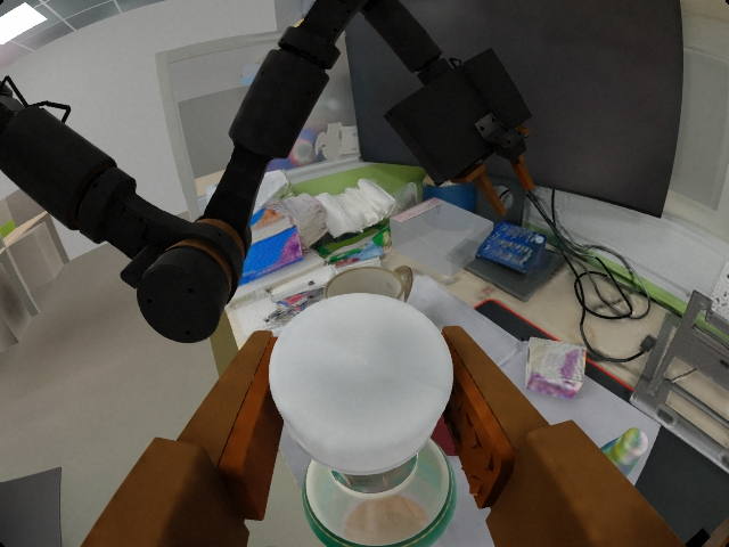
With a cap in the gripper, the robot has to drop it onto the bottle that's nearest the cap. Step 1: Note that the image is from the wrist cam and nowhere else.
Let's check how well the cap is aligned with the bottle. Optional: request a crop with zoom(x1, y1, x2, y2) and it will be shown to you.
zoom(200, 220, 480, 500)
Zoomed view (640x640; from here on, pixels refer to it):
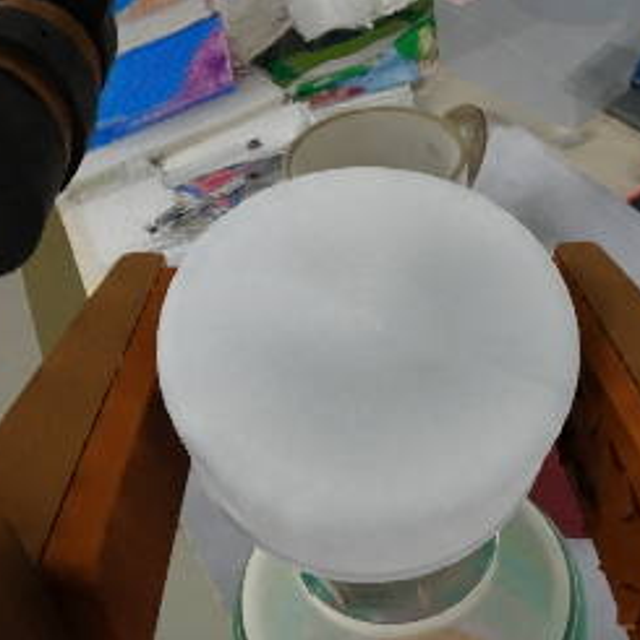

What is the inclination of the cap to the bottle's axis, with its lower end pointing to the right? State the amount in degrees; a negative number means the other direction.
-4

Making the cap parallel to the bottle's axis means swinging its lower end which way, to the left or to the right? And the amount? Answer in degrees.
Right, 4°

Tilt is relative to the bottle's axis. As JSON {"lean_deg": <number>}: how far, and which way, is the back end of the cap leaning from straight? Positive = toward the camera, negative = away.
{"lean_deg": 12}

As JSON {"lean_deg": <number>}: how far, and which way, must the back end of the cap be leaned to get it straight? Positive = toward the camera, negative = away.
{"lean_deg": -12}

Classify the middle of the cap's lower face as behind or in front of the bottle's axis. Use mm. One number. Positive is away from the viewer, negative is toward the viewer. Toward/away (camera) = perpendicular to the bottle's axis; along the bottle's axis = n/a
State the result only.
-4

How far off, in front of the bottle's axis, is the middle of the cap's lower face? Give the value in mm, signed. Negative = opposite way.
4
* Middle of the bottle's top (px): (386, 500)
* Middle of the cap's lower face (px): (367, 410)
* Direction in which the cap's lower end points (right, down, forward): [-0.02, 0.72, 0.69]
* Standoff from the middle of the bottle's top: 26 mm
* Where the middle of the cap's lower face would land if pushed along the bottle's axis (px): (389, 532)
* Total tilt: 12°
